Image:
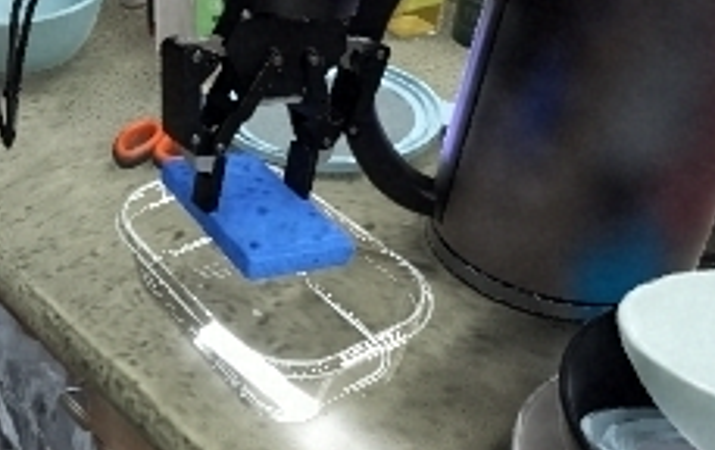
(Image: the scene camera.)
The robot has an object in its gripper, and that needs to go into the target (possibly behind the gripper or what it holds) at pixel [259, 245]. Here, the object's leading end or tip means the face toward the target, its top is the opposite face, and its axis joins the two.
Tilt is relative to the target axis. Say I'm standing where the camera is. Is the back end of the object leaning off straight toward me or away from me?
Away
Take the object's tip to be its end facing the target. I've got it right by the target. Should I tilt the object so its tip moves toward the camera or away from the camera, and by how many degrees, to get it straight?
Tip away from the camera, 6°
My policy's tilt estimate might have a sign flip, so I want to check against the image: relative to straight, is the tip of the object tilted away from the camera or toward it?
The tip is tilted toward the camera.
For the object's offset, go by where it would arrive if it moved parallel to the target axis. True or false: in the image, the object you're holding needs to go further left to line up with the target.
False
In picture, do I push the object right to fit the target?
Yes
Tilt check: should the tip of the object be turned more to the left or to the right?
right
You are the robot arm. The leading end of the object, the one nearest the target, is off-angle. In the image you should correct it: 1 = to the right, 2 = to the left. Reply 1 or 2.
1
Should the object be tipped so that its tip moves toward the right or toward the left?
Its tip should move toward the right.
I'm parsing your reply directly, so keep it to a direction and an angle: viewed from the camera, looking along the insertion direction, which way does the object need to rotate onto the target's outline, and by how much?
counterclockwise 5°
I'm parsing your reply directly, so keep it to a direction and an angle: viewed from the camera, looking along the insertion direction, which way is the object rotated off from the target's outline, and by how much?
clockwise 5°
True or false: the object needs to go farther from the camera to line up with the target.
False
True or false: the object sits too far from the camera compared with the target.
True
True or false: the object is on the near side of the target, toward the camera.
False
